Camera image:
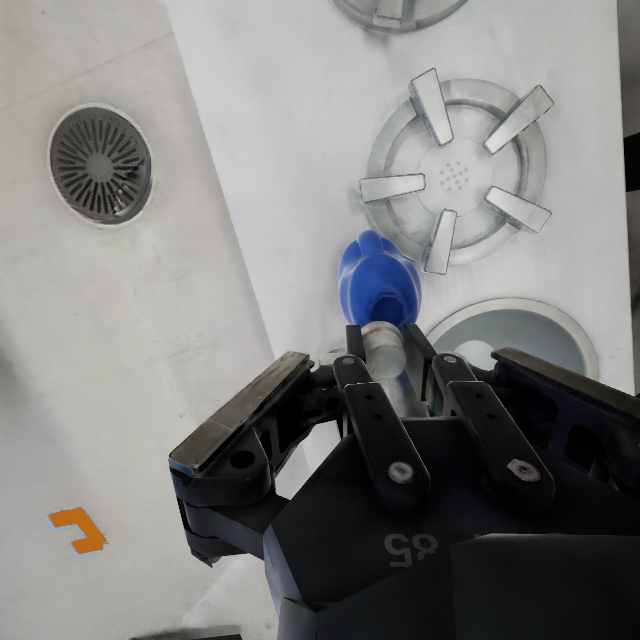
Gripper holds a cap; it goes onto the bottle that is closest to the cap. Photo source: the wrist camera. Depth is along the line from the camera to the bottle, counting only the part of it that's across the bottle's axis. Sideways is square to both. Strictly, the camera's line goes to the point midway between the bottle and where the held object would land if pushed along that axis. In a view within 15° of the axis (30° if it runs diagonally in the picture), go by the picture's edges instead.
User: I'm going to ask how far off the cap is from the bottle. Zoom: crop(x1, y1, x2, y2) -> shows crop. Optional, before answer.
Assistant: crop(290, 260, 430, 400)
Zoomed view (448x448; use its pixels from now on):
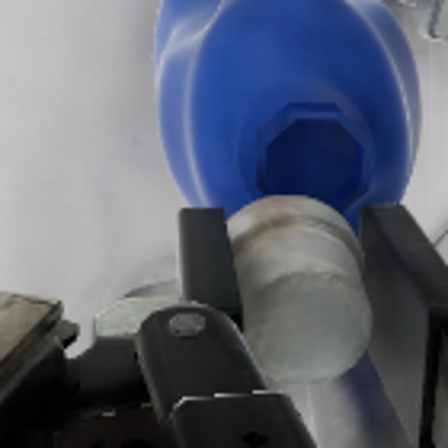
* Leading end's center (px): [283, 263]
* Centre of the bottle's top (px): [314, 166]
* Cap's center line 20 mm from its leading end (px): [302, 317]
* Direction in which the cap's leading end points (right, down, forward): [0.02, -0.34, 0.94]
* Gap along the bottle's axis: 3 mm
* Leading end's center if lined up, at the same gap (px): [317, 171]
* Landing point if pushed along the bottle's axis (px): [281, 257]
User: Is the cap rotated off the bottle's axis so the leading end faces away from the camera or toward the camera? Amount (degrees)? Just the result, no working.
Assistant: Toward, 6°
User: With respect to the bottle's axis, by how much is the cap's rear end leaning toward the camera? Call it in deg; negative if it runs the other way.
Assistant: -6
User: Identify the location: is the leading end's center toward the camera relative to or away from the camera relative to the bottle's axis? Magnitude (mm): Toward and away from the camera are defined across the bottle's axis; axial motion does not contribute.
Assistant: Away, 13 mm
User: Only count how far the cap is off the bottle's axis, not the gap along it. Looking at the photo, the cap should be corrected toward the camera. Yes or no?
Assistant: Yes
